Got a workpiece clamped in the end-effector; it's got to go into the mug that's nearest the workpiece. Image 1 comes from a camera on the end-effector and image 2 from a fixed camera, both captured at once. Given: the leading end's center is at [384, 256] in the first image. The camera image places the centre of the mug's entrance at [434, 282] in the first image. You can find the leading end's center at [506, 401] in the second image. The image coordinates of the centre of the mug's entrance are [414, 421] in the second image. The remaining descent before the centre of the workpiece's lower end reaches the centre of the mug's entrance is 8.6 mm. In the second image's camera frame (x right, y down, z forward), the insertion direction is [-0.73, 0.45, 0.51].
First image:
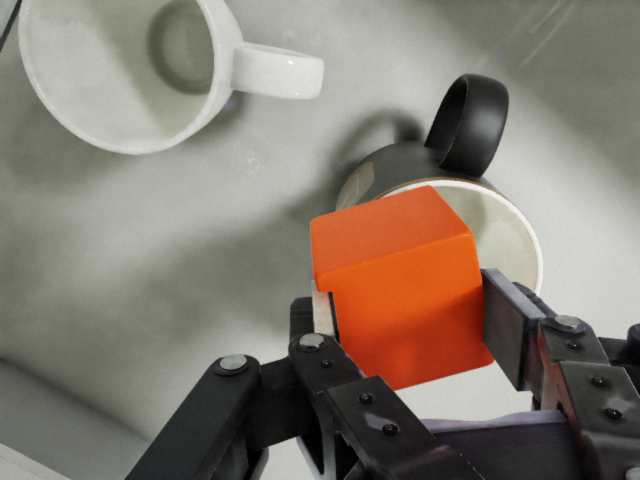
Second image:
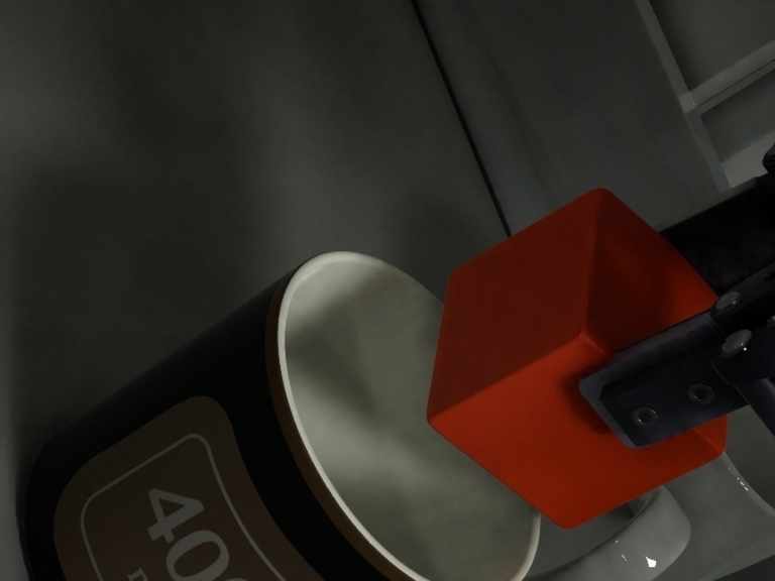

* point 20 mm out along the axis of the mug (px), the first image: [443, 305]
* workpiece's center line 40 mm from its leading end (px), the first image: [404, 307]
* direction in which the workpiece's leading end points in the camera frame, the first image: [-0.05, -0.38, 0.92]
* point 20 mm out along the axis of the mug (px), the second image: [479, 384]
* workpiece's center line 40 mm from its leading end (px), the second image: [632, 334]
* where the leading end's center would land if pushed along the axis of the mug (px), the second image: [479, 416]
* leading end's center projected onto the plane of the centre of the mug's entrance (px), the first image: [382, 248]
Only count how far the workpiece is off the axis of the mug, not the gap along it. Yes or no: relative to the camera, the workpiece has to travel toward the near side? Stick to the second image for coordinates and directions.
Yes
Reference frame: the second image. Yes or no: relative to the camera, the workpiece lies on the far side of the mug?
Yes
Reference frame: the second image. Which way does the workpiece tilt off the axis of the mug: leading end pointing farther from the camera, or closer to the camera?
farther
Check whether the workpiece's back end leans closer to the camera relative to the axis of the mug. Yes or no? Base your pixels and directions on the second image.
yes
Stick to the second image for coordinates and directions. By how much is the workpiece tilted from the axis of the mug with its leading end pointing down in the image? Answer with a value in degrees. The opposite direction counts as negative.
-1.2
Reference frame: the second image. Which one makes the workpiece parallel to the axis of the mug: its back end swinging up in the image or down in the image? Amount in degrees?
up, 1.2°
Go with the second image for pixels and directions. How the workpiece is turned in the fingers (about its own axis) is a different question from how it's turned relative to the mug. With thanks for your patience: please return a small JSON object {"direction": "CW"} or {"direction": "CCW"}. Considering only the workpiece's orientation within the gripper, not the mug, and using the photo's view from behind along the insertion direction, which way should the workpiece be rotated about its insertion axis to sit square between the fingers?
{"direction": "CW"}
